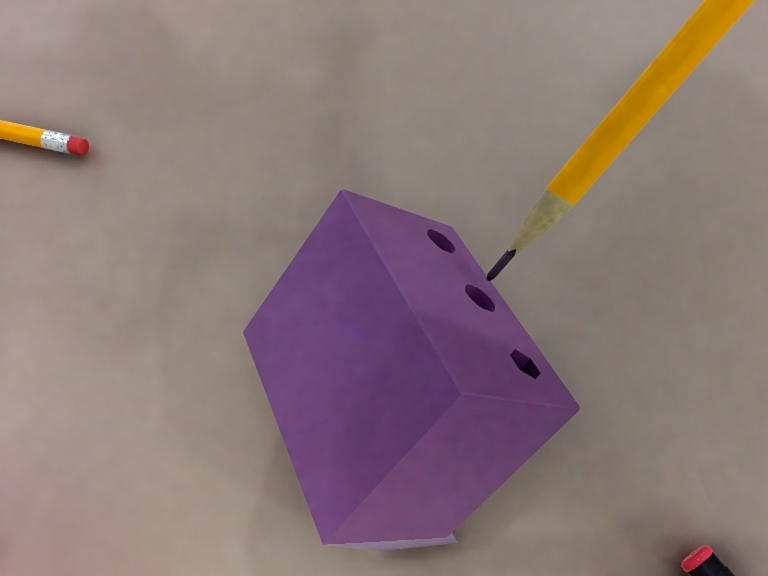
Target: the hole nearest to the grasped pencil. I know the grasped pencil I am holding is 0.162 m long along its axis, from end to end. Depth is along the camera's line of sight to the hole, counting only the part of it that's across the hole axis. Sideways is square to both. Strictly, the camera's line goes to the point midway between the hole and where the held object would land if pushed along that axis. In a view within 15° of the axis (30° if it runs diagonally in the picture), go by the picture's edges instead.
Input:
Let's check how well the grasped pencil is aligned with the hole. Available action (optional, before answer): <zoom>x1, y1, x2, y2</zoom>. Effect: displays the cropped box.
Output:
<zoom>410, 170, 550, 310</zoom>
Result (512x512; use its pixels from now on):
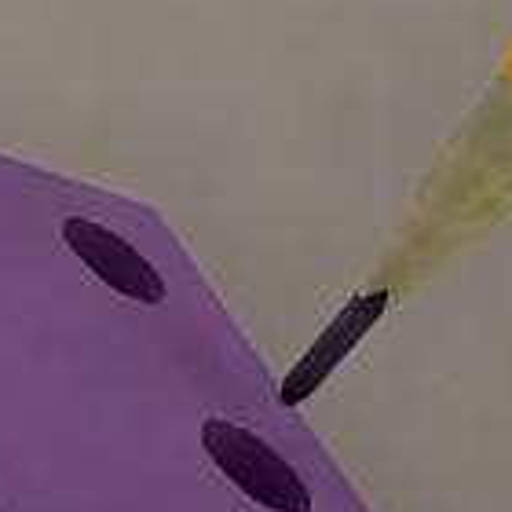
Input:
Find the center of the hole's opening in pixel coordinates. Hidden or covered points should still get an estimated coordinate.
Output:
[256, 468]
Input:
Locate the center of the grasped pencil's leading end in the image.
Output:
[284, 402]
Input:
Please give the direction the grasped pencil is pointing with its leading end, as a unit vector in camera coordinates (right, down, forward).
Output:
[-0.56, 0.71, 0.43]
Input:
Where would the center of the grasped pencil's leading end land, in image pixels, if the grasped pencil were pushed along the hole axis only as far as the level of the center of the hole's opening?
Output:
[258, 432]
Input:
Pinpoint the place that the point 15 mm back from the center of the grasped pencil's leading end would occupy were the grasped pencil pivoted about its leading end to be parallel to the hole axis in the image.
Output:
[432, 229]
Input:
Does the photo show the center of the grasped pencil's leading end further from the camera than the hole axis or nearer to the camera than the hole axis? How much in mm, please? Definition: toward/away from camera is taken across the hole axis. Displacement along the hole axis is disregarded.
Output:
5.0 mm further
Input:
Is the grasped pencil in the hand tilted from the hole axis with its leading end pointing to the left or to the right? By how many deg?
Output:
0°
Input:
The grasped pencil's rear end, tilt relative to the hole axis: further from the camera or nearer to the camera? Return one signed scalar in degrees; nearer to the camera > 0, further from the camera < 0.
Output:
0
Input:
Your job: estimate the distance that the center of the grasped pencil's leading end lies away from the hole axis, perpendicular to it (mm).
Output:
5.2
